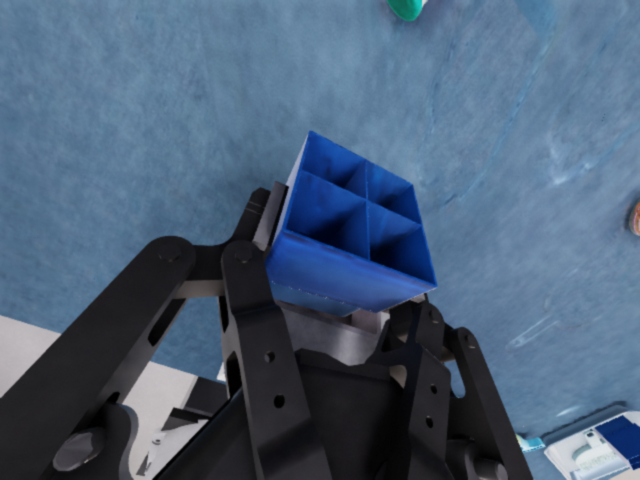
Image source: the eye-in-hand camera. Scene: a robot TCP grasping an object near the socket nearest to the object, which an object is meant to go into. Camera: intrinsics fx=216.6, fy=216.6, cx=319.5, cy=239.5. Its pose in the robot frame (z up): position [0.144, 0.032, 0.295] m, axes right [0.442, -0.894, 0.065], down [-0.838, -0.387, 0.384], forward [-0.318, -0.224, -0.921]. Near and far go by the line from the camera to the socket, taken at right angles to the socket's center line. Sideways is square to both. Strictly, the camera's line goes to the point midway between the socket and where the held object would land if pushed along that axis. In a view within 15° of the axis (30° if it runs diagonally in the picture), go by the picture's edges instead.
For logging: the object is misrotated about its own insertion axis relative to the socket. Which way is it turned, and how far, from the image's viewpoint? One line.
counterclockwise 4 degrees
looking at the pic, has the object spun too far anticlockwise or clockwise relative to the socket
anticlockwise
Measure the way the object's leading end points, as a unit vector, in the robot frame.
[-0.86, 0.02, -0.51]
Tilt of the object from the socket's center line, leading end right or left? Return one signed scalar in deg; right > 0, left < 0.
-1
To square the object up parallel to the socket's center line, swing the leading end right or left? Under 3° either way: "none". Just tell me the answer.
none
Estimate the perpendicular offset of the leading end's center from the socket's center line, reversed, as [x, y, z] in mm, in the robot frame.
[1.0, -19.9, -1.6]
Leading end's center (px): x=312, y=261
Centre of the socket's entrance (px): x=337, y=271
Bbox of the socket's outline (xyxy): [278, 219, 377, 335]
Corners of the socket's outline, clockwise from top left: x=304, y=219, x=377, y=251, x=377, y=335, x=278, y=301
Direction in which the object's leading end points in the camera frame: [-0.43, 0.52, 0.74]
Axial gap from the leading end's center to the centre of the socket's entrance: 3.3 mm
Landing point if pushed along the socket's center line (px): x=310, y=263
